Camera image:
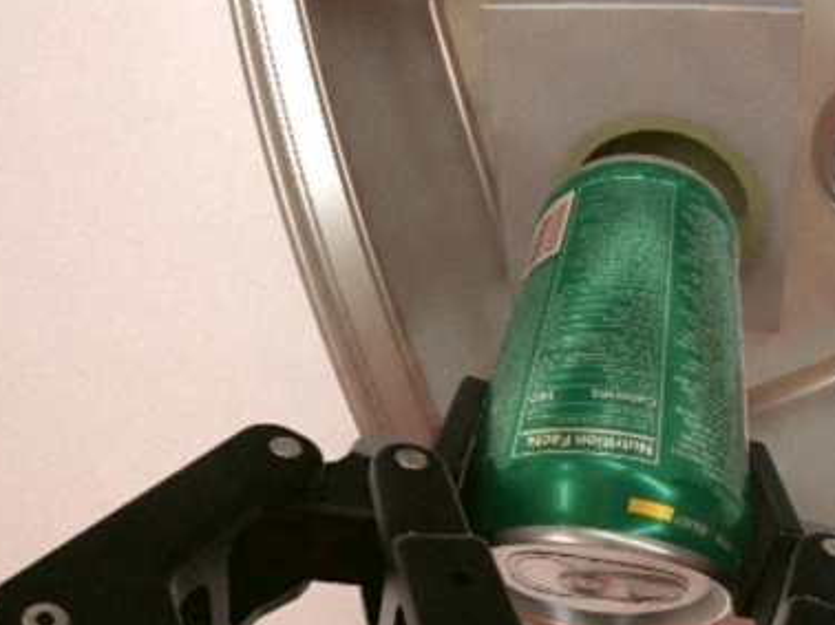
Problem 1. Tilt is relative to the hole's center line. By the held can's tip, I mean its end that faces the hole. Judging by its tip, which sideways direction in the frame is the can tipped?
Left

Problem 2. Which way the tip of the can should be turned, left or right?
It should be turned to the right.

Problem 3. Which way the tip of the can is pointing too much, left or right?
It points too much to the left.

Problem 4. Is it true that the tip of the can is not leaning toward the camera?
No

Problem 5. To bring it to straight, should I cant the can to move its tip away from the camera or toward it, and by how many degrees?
Tip away from the camera, 10°

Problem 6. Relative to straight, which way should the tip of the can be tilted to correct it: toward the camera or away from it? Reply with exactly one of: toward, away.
away

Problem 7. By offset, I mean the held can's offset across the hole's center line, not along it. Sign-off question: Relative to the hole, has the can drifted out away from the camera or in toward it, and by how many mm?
In toward the camera, 12.2 mm
